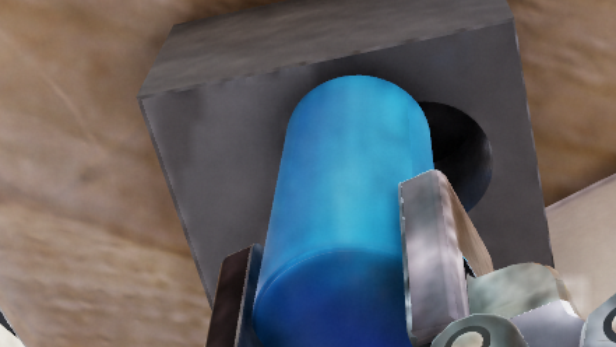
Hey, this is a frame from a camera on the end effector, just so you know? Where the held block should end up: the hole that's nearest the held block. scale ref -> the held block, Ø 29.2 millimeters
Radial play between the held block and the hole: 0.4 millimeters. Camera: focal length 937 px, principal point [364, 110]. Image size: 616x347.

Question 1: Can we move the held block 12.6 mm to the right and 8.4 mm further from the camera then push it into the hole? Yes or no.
Yes. It's already straight, so go ahead.
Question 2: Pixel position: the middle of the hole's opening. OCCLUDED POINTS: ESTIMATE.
[421, 166]
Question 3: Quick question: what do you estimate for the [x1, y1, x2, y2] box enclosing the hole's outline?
[350, 101, 493, 228]
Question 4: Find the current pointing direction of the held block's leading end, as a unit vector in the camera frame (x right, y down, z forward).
[0.01, -0.44, 0.90]
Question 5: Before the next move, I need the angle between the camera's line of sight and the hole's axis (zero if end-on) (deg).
28°
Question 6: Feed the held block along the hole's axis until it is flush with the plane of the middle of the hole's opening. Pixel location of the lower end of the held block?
[358, 135]
